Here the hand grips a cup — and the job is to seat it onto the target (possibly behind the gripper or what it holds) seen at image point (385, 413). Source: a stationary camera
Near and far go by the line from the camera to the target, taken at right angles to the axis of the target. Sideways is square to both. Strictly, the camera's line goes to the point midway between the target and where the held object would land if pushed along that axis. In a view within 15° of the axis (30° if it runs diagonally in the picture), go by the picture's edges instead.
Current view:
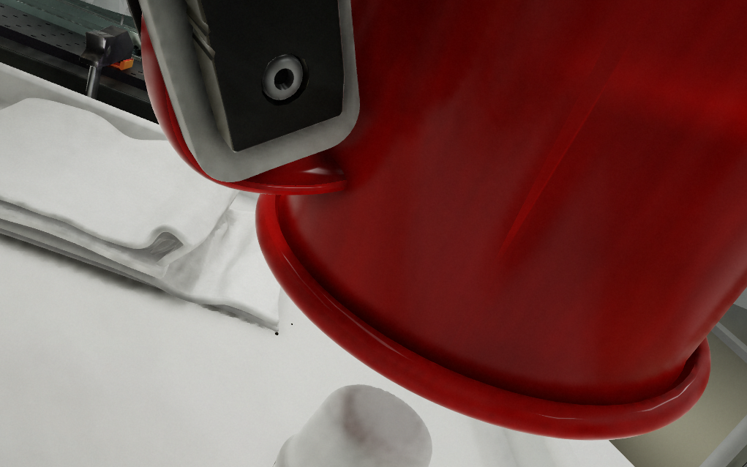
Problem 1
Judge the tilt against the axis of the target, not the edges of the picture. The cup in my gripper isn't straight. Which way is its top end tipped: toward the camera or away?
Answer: Toward the camera.
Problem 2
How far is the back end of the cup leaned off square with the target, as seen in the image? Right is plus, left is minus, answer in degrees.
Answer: -3°
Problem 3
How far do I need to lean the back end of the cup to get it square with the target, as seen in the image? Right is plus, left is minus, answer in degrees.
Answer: 3°
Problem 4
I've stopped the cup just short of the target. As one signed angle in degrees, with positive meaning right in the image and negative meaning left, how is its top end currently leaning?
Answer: -3°
